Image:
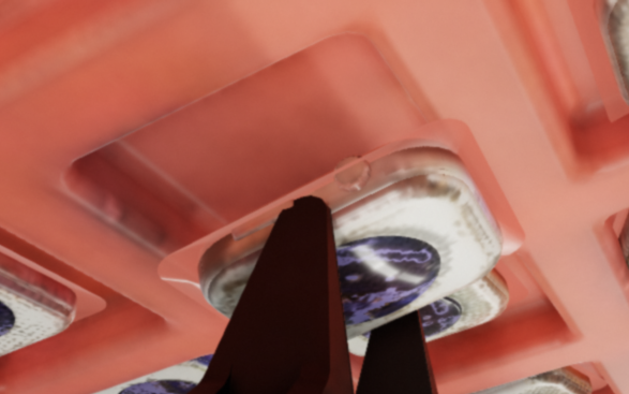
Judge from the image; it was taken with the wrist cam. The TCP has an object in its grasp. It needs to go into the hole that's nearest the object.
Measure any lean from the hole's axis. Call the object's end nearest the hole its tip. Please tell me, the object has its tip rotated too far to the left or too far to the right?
Too far to the left.
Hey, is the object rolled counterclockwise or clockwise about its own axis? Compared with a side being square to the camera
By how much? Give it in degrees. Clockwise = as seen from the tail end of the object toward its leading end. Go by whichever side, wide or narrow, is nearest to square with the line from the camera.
15 degrees counterclockwise
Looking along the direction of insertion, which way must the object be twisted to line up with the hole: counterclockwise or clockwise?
counterclockwise
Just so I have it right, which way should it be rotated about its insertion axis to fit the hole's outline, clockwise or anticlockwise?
Anticlockwise
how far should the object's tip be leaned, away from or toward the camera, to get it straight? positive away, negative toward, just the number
-2°
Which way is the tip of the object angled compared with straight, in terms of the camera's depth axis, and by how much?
Away from the camera, 2°
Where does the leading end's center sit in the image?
[348, 235]
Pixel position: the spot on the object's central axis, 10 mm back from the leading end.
[363, 284]
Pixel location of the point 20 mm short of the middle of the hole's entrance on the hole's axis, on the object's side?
[299, 296]
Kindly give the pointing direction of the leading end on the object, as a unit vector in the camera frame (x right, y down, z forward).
[-0.24, -0.78, 0.58]
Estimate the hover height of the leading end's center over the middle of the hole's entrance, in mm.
9.7
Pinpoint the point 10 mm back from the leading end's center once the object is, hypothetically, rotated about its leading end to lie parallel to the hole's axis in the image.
[355, 287]
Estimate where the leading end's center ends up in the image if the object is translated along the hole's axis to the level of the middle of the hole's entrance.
[341, 188]
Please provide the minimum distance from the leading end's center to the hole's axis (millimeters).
9.1
